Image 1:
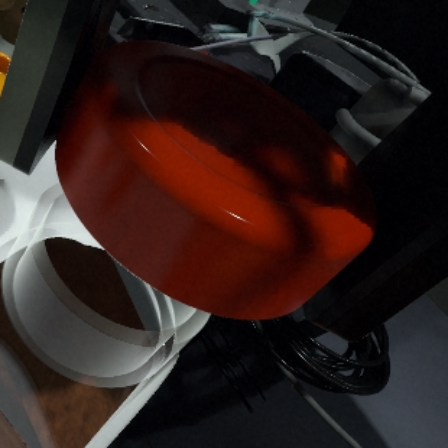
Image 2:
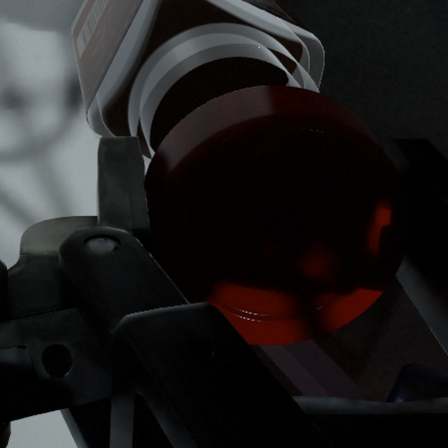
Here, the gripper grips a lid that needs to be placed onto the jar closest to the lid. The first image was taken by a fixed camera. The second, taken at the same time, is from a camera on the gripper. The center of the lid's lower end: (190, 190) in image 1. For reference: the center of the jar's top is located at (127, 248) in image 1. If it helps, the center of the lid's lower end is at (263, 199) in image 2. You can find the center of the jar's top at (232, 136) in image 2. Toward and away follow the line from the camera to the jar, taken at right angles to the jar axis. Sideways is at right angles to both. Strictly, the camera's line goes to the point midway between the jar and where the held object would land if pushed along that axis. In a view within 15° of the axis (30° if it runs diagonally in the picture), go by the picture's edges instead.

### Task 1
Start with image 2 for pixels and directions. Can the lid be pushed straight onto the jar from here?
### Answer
Not yet. Swing the lid's back end 3° right, pivoting on its leading end. Shift the lid 4.3 mm toward the camera. Then slide it straight on.
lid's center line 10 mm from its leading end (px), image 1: (224, 142)
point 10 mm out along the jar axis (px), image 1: (153, 213)
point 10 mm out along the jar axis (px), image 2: (243, 156)
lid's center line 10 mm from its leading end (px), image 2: (275, 227)
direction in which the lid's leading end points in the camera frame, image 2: [-0.01, -0.37, 0.93]
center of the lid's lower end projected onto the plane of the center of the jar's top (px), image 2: (239, 154)
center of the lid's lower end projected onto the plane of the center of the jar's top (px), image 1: (130, 267)
